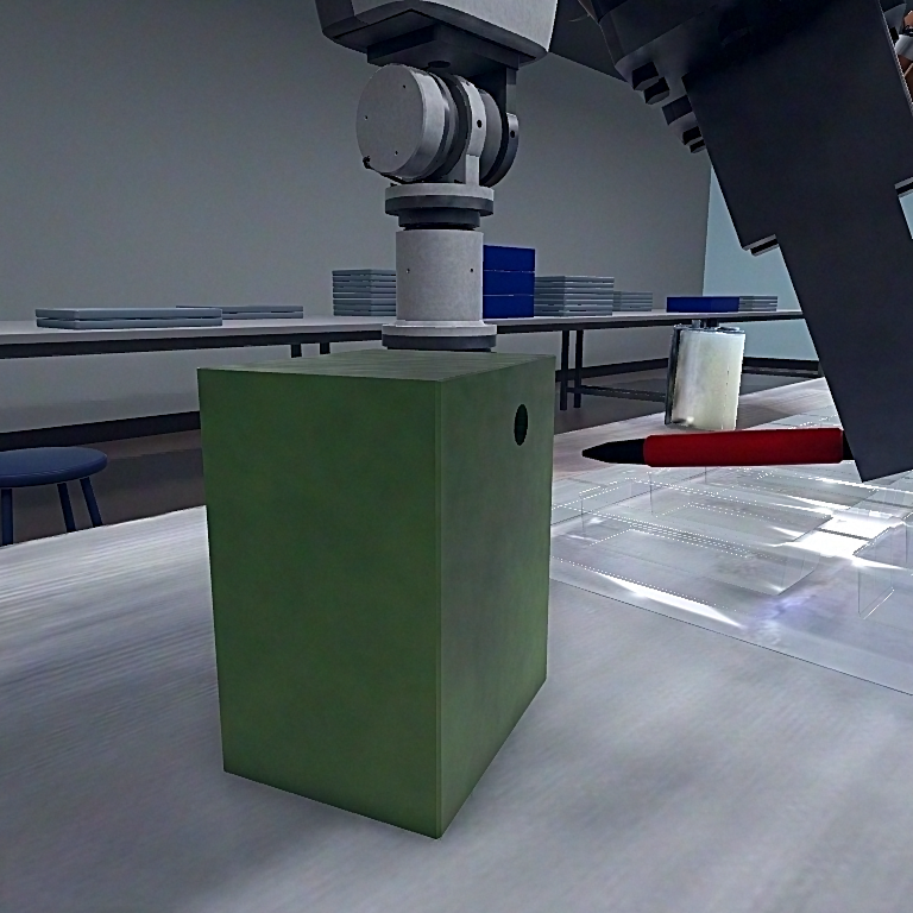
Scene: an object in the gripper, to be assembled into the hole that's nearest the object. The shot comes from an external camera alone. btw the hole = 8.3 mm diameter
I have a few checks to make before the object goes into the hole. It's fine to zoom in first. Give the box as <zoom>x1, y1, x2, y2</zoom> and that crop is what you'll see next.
<zoom>430, 300, 740, 610</zoom>
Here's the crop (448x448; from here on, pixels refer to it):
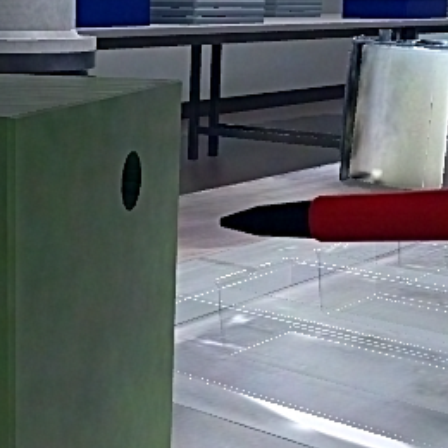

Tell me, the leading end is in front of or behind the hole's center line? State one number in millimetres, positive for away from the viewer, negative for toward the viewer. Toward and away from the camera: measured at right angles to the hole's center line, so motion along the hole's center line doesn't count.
-1

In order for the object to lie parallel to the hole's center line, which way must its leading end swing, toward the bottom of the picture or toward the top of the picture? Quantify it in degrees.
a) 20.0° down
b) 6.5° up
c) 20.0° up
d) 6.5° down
b

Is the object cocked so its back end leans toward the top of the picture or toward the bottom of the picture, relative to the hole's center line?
up
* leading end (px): (221, 222)
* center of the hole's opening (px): (131, 180)
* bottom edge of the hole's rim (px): (129, 211)
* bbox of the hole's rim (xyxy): [121, 150, 141, 210]
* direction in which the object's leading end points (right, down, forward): [-0.89, 0.03, 0.45]
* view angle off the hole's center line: 71.2°

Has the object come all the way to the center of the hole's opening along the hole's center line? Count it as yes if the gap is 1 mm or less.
no
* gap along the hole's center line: 13 mm
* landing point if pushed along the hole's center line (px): (126, 214)
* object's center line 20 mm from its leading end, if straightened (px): (379, 235)
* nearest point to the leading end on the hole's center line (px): (225, 187)
